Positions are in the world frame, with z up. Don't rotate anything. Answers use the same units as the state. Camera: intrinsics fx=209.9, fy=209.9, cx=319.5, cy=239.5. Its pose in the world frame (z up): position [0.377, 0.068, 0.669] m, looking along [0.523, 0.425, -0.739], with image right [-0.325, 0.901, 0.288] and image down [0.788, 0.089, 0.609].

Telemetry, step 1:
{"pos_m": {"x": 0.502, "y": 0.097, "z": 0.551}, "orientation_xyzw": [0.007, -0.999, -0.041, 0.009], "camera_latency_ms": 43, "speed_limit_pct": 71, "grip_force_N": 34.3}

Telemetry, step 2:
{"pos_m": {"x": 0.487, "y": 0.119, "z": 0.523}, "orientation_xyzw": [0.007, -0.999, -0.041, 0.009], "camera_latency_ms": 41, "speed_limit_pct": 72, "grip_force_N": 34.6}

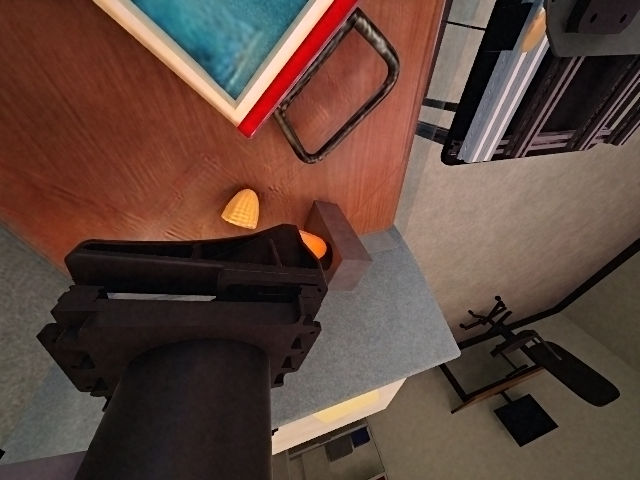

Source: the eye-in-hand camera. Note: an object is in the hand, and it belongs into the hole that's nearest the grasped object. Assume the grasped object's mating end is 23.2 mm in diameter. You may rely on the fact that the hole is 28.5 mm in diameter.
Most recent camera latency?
41 ms
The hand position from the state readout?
{"x": 0.487, "y": 0.119, "z": 0.523}
